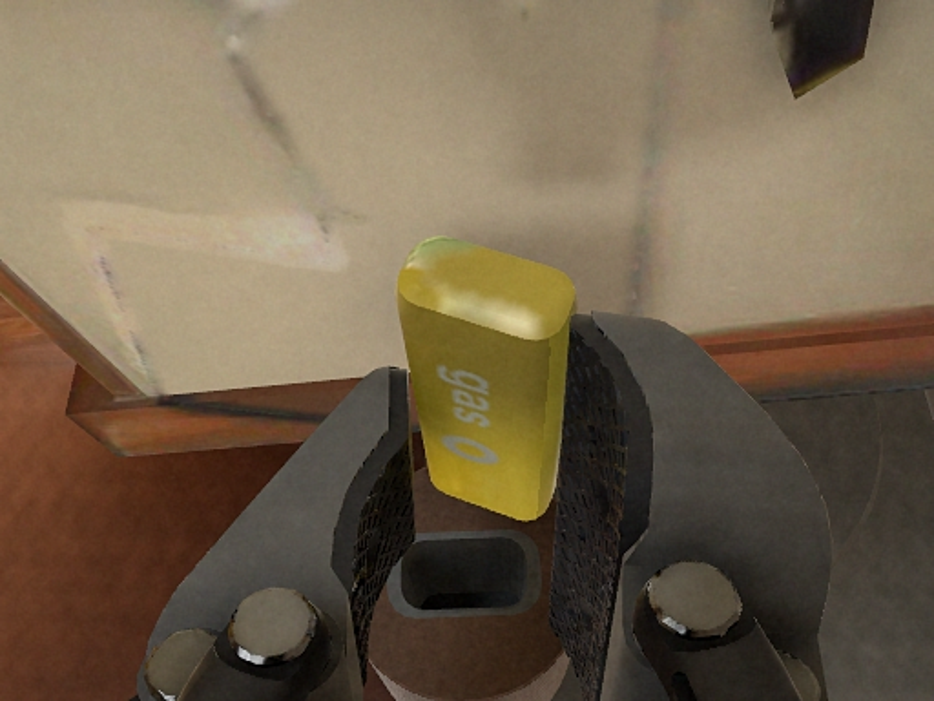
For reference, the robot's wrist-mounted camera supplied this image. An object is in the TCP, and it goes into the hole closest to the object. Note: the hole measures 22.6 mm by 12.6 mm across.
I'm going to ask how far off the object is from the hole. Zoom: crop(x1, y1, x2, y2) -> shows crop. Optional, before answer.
crop(250, 120, 760, 630)
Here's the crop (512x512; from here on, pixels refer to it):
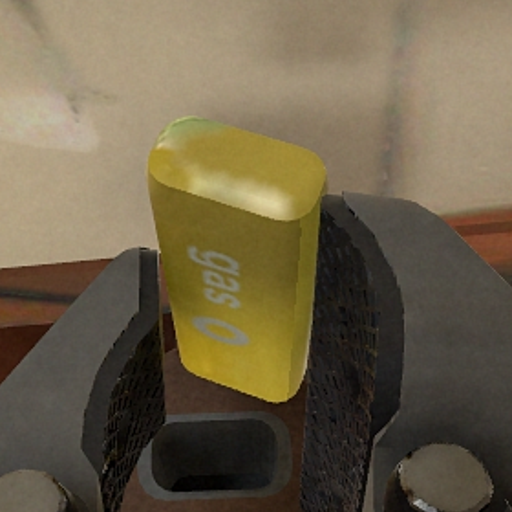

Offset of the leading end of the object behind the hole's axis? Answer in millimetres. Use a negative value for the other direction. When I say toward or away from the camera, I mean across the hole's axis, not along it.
11.2

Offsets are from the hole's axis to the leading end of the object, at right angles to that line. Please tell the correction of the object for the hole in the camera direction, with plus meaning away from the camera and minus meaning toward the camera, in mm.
-11.2 mm

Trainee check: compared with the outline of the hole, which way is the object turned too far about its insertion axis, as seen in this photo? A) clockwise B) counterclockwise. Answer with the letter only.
A

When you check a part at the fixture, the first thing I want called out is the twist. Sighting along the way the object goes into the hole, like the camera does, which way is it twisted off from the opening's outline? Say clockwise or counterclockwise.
clockwise

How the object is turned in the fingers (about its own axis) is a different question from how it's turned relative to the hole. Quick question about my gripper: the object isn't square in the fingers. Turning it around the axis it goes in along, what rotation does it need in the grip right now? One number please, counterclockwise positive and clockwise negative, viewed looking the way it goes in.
20°

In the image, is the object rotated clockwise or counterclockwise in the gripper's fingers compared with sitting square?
clockwise

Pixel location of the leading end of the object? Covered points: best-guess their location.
[243, 363]

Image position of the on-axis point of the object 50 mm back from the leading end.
[237, 213]

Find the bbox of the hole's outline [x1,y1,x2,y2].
[150, 419, 278, 492]

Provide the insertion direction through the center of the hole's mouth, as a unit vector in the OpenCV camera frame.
[0.04, 0.50, 0.87]

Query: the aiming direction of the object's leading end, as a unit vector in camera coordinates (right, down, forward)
[0.04, 0.50, 0.87]

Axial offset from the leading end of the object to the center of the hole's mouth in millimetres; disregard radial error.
13.6 mm

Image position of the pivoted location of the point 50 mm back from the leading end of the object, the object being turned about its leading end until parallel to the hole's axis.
[236, 214]

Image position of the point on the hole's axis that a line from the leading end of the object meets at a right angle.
[210, 431]

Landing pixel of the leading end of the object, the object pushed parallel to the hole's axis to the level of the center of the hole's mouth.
[244, 391]
